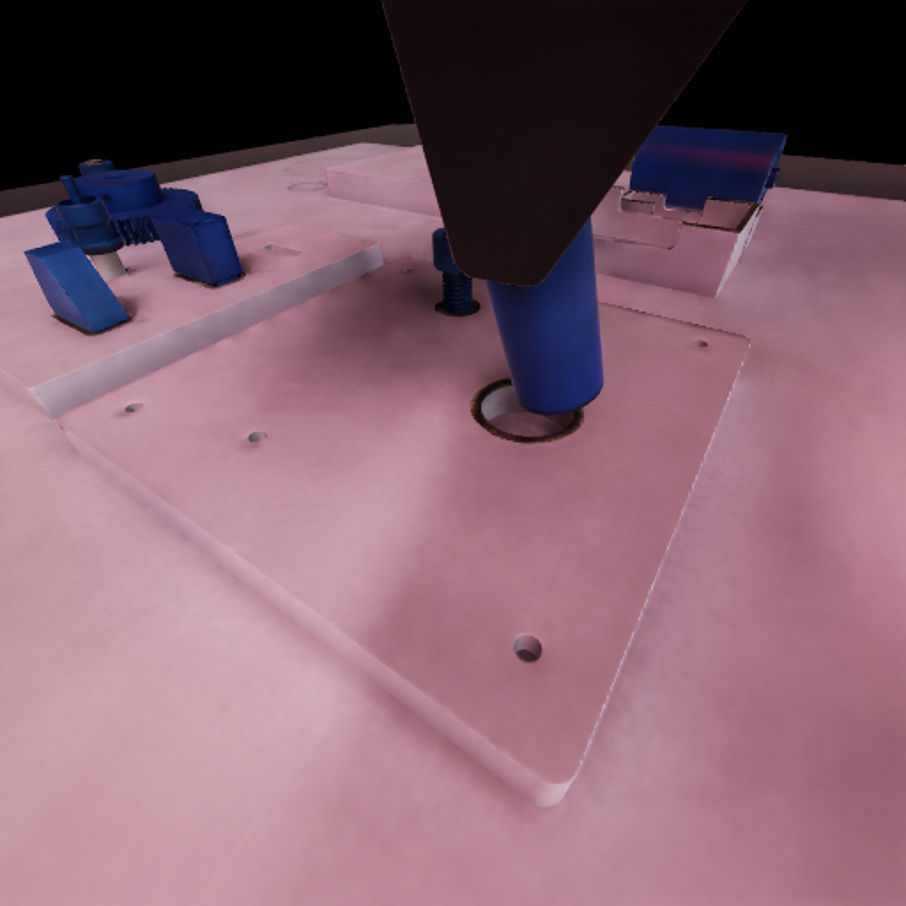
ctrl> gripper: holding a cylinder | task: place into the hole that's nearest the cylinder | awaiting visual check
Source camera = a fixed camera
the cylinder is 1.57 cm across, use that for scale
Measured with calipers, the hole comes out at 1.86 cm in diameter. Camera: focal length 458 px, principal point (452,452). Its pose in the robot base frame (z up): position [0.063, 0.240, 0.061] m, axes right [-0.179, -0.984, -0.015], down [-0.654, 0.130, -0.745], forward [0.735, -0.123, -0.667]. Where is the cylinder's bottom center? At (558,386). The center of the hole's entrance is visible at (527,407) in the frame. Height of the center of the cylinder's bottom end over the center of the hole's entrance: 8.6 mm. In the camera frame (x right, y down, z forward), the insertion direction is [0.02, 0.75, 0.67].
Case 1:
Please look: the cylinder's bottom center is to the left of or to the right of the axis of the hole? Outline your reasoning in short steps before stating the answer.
Bottom at (558,386), hole at (527,407)
Gap along the axis ≈ 8.6 mm
Pushed straight in, it lands at (552,423)
Its miss has a component of 27.0 px to the right
Scale that way ≈ 5.16 px/mm
Offset = 27.0 / 5.16 = 5.2 mm
Answer: Right

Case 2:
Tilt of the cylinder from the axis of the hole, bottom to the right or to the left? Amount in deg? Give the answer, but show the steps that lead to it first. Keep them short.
Bottom at (558,386)
20 mm back along its center line: (541,285)
If it were straight, that would be at (576,274)
The difference has a component of 33.9 px to the left
At about 6.78 px/mm, that's 33.9 / 6.78 = 5.0 mm
Its rear end leans asin(5.0 / 20) = 14° that way, so its bottom points to the right
Answer: Right, 14 degrees

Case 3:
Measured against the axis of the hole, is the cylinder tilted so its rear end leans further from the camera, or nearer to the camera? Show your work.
If it were straight, the cylinder would be seen about 57° from end-on
It's seen about 49° from end-on
Its rear end leans 57 - 49 = 8° nearer to the camera, so its bottom points further from the camera
Answer: Nearer

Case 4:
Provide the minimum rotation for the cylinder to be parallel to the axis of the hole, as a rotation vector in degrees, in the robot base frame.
[17, 2, 0]

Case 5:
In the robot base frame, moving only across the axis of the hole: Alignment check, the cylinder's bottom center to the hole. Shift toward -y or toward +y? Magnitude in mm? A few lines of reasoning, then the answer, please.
Move to the right ≈ -5.2 mm, along [-0.39, -0.92, 0.00]
Move further from the camera ≈ 4.4 mm, along [0.92, -0.39, 0.00]
y: -5.2 × -0.92 + 4.4 × -0.39 = 3.1 mm
Answer: +y, 3.1 mm

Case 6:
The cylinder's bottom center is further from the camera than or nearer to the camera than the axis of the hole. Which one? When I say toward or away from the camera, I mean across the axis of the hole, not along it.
Nearer

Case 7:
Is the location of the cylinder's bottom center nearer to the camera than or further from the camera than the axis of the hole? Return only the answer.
Nearer

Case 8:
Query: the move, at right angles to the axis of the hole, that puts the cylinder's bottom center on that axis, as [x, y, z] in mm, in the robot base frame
[6.0, 3.1, 0.0]

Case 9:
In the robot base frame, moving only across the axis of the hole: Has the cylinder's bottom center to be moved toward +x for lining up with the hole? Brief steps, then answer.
Move to the right ≈ -5.2 mm, along [-0.39, -0.92, 0.00]
Move further from the camera ≈ 4.4 mm, along [0.92, -0.39, 0.00]
x: -5.2 × -0.39 + 4.4 × 0.92 = 6.1 mm
Answer: Yes

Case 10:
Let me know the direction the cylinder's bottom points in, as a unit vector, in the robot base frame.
[0.04, -0.29, -0.96]
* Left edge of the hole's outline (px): (481,401)
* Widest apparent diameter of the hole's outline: 93 px
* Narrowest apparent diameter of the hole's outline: 54 px
